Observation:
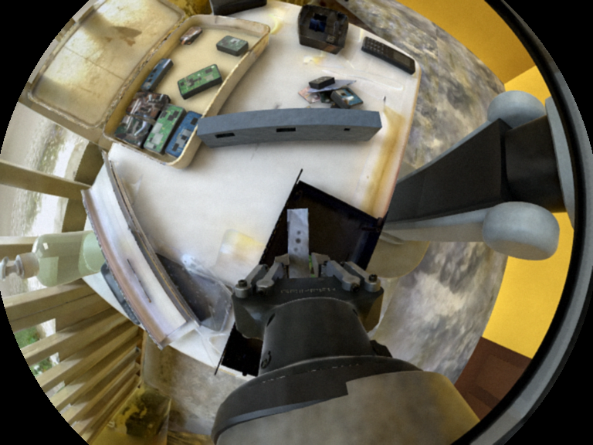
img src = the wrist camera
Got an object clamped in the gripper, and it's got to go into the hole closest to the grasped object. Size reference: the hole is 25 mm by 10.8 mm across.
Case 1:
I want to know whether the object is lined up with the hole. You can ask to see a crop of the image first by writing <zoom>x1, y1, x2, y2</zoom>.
<zoom>180, 50, 440, 310</zoom>
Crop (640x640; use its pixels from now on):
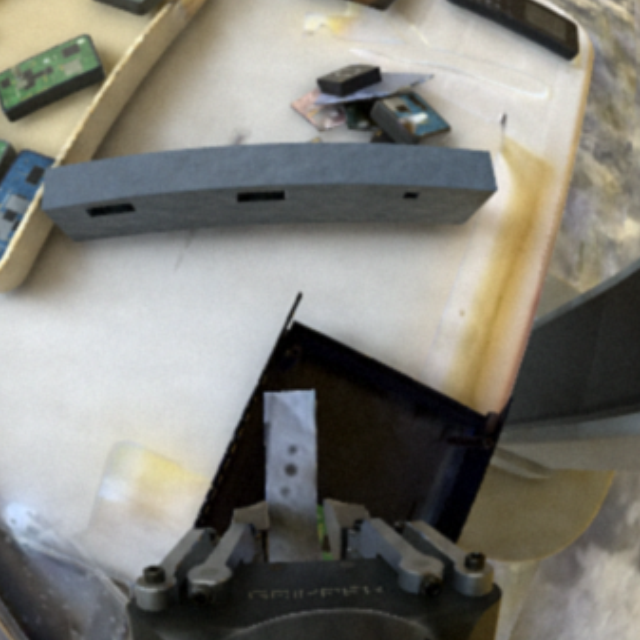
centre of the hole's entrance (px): (261, 196)
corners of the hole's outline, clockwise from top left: (235, 193), (286, 190), (285, 200), (236, 202)
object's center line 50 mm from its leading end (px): (295, 502)
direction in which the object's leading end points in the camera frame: [-0.05, -0.99, 0.11]
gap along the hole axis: 100.1 mm
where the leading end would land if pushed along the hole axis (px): (277, 190)

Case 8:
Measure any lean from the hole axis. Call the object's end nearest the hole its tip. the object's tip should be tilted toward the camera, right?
yes

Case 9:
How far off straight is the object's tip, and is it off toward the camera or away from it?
6°, away from the camera

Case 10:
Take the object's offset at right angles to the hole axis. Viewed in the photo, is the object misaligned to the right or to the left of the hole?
Right

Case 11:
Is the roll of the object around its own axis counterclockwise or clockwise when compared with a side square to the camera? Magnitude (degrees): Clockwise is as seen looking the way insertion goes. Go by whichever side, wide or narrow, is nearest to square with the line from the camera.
clockwise, 3°

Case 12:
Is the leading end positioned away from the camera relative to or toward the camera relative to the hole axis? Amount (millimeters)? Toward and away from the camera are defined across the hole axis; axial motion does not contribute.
Hard to tell from this view: somewhere between 14.0 mm toward and 4.0 mm toward. I'd look again from closer, or from another side.

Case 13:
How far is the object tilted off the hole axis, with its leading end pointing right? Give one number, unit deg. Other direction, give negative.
+1
